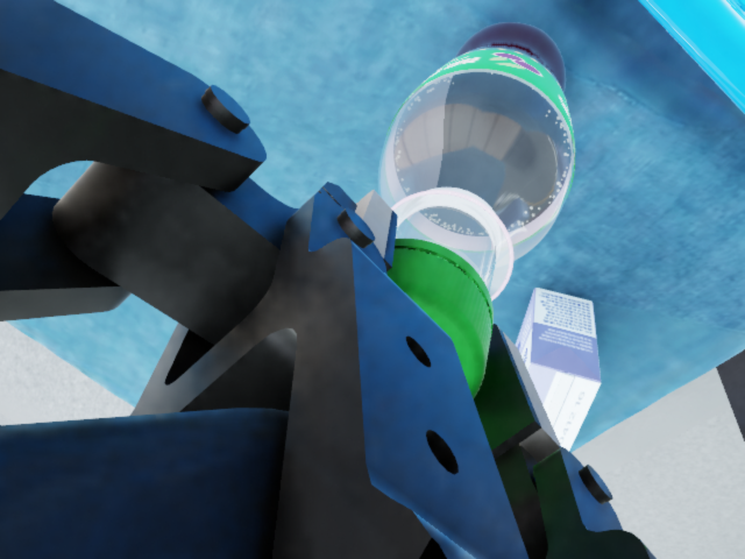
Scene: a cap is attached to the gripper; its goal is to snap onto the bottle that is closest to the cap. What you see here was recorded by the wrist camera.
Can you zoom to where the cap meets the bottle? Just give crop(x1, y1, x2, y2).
crop(310, 170, 560, 420)
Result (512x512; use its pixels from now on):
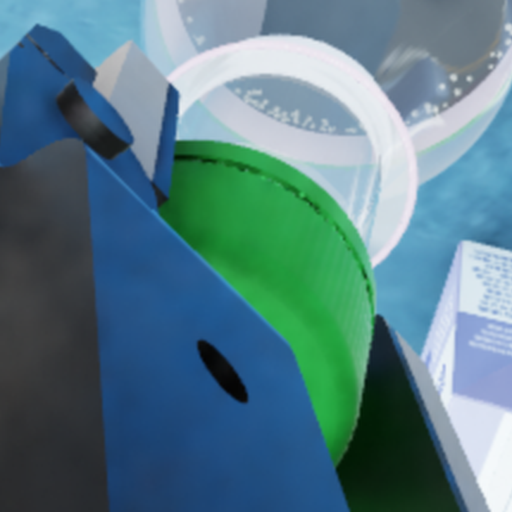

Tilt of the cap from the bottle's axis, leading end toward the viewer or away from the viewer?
away

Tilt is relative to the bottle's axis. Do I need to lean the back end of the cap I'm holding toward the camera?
No.

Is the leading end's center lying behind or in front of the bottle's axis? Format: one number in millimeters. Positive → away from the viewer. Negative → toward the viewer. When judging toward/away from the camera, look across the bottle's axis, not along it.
-3

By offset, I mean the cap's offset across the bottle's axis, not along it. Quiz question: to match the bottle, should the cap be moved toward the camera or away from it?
Away from it
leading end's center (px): (208, 288)
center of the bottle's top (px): (241, 250)
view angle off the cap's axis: 33.5°
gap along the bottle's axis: 12 mm
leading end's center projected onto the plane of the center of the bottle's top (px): (234, 223)
